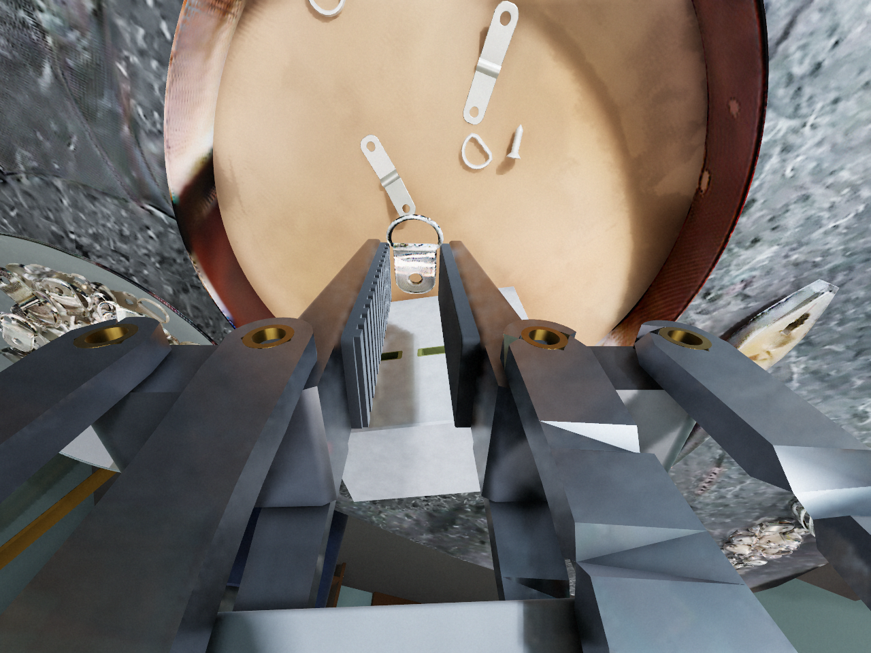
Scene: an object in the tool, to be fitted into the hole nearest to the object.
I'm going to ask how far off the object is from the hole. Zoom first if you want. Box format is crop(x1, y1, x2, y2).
crop(350, 210, 550, 410)
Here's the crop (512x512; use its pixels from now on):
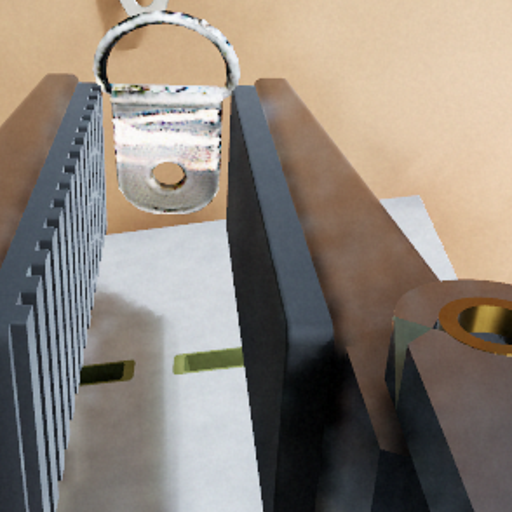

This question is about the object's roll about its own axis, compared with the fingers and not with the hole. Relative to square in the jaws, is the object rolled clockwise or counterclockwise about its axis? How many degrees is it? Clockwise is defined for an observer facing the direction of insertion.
3 deg clockwise

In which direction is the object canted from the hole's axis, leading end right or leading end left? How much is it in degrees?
8 deg left

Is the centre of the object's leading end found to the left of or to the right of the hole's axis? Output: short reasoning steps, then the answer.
Leading end at [169, 212], hole at [234, 357]
Gap along the axis ≈ 26.9 mm
Pushed straight in, it lands at [198, 360]
Its miss has a component of 35.2 px left
Scale that way ≈ 6.22 px/mm
Offset = 35.2 / 6.22 = 5.7 mm
Final answer: left

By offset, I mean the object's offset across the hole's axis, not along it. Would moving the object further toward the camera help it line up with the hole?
Yes

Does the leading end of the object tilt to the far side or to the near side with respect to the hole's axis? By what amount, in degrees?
13 deg to the far side

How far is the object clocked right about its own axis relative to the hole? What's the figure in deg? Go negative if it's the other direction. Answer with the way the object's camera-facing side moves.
-2

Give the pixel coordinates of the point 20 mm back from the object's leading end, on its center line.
[166, 89]

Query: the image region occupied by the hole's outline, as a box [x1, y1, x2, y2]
[183, 343, 285, 372]

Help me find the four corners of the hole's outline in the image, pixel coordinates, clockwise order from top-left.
[184, 355], [283, 343], [285, 360], [183, 372]

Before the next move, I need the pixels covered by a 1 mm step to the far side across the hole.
3.7
